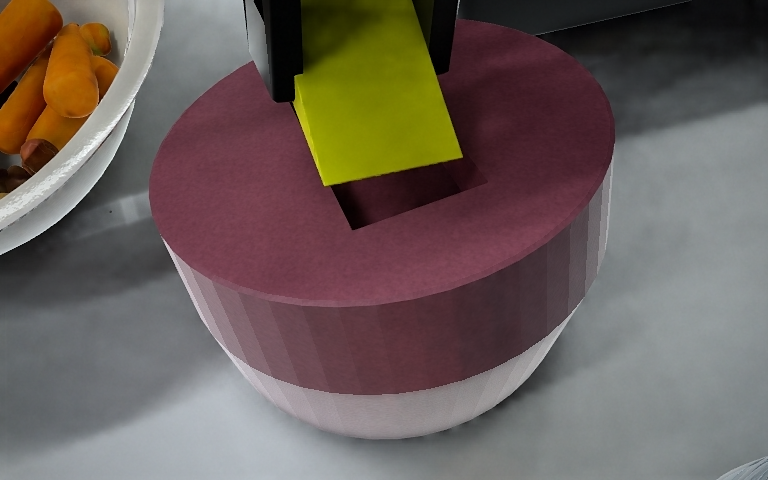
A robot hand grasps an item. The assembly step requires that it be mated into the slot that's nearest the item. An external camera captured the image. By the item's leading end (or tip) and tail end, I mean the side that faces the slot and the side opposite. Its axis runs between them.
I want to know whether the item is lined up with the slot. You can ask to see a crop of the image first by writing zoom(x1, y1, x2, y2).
zoom(250, 0, 680, 430)
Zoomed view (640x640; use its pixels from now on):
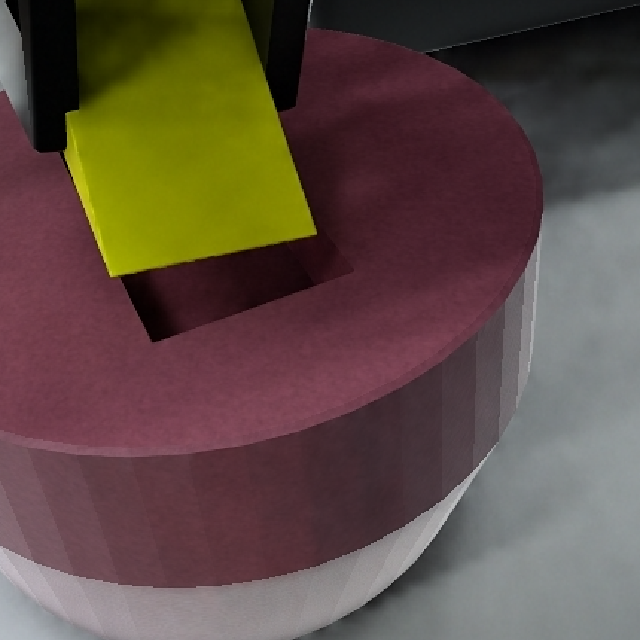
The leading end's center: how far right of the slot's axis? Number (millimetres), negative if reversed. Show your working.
Leading end at (152, 120), slot at (185, 193)
Gap along the axis ≈ 12.7 mm
Pushed straight in, it lands at (166, 188)
Its miss has a component of 17.9 px left
Scale that way ≈ 6.29 px/mm
Offset = 17.9 / 6.29 = 2.8 mm
So: -2.8
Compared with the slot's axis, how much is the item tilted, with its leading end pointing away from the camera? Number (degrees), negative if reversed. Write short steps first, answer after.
If it were straight, the item would be seen about 59° from end-on
It's seen about 51° from end-on
Its tail end leans 59 - 51 = 8° toward the camera, so its leading end points away from the camera
So: 8
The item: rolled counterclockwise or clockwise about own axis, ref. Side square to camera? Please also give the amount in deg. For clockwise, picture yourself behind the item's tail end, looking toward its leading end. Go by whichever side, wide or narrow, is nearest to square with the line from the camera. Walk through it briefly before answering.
Across its leading end, its midline runs from (56, 136) to (244, 104)
Square to the camera, that would run from (53, 117) to (250, 122)
So it's rolled about 17° counterclockwise
So: Counterclockwise, 17°
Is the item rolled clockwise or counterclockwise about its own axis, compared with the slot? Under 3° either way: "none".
none
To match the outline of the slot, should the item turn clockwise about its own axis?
No
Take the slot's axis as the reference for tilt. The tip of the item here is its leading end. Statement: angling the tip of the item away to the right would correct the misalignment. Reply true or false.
true
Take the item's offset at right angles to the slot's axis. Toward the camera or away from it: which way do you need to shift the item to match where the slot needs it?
Toward
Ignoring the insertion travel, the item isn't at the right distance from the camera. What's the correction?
Bring it closer to the camera.
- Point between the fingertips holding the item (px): (144, 97)
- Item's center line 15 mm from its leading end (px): (153, 35)
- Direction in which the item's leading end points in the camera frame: [-0.04, 0.64, 0.77]
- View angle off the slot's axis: 55°
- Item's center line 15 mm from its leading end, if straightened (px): (134, 30)
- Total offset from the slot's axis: 3.7 mm
